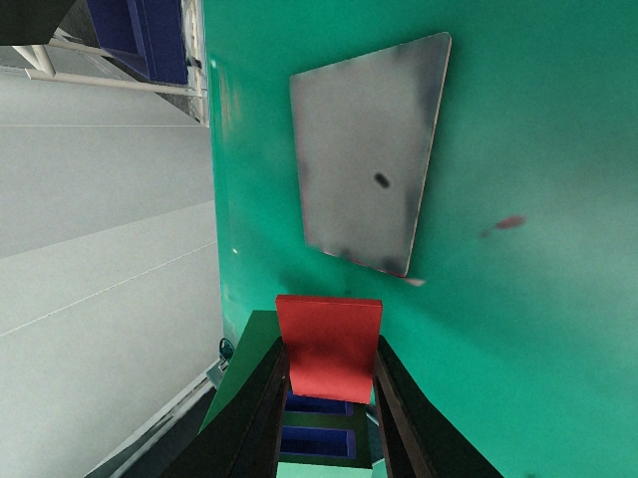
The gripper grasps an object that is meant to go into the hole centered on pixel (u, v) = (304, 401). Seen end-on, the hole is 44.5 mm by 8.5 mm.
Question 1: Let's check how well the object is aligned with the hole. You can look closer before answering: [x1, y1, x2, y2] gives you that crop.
[220, 220, 460, 460]
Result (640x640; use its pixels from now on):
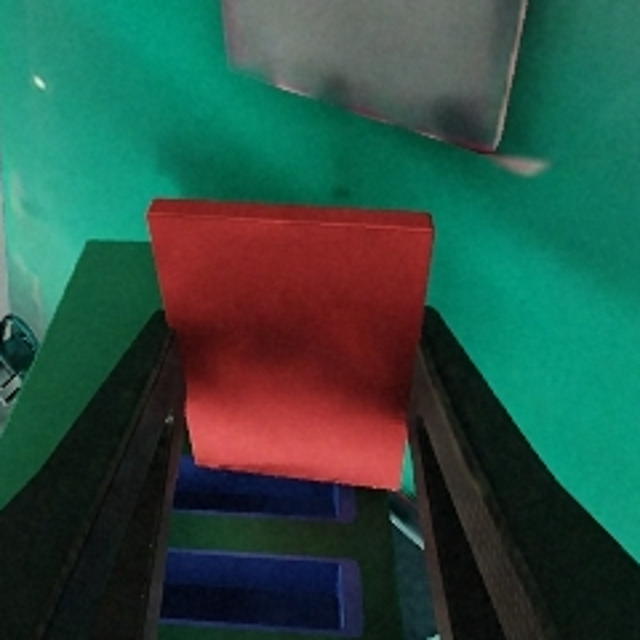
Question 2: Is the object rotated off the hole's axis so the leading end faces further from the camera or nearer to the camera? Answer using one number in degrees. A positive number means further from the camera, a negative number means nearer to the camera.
-1
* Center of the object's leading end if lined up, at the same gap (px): [223, 480]
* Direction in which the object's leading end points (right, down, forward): [0.05, 0.88, 0.46]
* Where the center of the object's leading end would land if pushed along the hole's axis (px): [296, 472]
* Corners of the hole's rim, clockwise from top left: [119, 455], [336, 465], [339, 517], [106, 504]
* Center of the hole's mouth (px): [223, 484]
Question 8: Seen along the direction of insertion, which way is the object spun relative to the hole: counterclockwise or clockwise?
It's spun clockwise.
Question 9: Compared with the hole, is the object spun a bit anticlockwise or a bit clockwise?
clockwise
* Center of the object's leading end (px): [296, 468]
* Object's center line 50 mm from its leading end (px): [289, 298]
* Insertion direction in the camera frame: [0.04, 0.88, 0.48]
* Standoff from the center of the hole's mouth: 1.6 mm
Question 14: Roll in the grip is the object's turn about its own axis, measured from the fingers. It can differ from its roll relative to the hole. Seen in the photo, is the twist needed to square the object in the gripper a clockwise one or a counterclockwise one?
It's a counterclockwise twist.
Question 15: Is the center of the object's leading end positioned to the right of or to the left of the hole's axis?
Right
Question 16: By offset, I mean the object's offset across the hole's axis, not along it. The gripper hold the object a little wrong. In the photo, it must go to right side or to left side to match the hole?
Left side
